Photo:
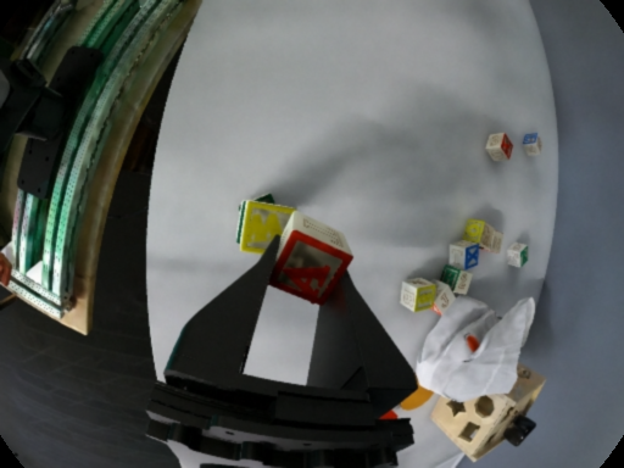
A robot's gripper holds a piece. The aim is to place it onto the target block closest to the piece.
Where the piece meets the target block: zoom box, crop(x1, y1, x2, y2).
crop(200, 170, 380, 350)
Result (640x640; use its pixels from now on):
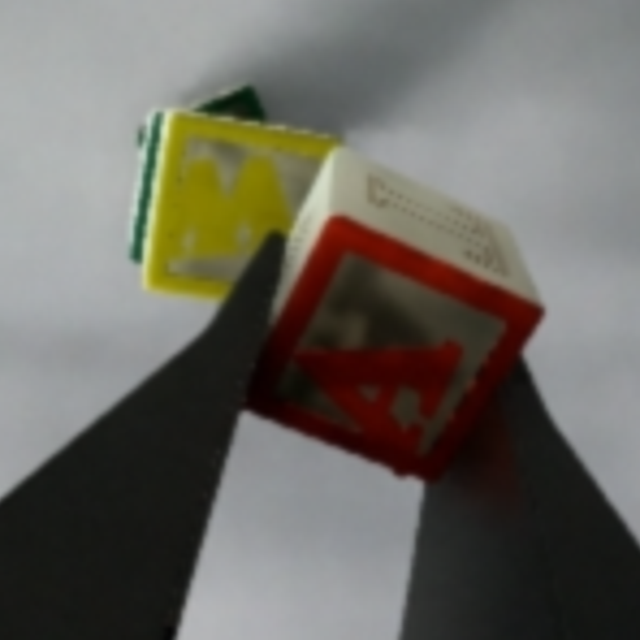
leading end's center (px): (381, 266)
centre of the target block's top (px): (245, 215)
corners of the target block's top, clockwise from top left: (169, 110), (348, 139), (318, 314), (142, 292)
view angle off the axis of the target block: 10°
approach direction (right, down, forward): [-0.28, -0.14, 0.95]
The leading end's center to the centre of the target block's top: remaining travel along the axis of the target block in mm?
Can't tell exactly from nearly end-on: roughly 3 to 19 mm. A side view would settle it.
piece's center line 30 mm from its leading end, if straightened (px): (443, 310)
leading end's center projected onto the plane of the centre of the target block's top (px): (360, 251)
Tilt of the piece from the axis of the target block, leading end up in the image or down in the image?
up
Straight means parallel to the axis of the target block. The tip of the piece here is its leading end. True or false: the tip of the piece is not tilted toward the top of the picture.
False
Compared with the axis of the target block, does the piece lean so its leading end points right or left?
right
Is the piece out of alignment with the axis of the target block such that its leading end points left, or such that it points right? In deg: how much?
right, 13°
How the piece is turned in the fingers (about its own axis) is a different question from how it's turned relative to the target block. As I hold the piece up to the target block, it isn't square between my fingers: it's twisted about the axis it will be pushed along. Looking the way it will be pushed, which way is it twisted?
Clockwise
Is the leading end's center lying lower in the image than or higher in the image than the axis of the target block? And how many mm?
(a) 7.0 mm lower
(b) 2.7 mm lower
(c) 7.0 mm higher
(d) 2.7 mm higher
a
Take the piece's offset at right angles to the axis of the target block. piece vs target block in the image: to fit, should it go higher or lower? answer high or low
high
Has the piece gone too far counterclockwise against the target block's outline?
No
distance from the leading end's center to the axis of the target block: 20.6 mm
